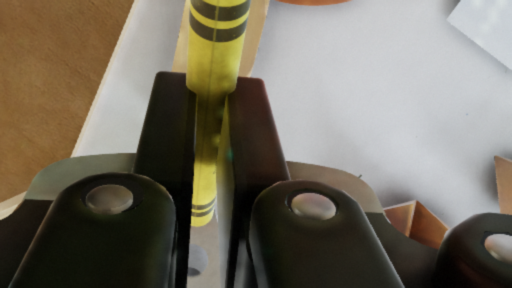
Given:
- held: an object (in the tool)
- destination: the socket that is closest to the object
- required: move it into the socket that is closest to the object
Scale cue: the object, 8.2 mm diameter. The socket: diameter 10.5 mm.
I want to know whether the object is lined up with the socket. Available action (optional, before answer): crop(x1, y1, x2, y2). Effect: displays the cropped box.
crop(110, 108, 290, 288)
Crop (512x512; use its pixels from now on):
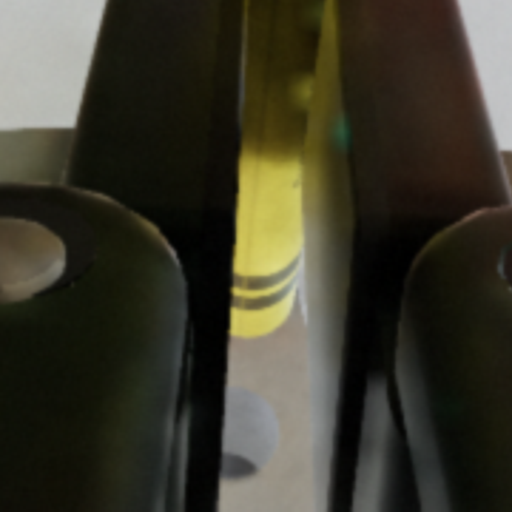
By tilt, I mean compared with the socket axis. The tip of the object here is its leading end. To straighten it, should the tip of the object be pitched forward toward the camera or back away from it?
The tip should be pitched forward toward the camera.
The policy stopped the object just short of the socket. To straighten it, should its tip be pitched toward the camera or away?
Its tip should be pitched toward the camera.
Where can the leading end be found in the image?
(246, 295)
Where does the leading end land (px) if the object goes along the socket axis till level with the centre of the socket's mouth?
(228, 450)
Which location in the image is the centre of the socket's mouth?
(230, 432)
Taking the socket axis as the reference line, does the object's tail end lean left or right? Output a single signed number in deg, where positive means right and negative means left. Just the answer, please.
0
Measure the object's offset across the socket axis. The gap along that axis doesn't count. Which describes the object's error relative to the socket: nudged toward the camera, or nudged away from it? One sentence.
It's nudged toward the camera.
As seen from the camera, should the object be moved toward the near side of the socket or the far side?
far
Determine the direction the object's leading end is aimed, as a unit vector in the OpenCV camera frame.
[-0.14, 0.52, 0.84]
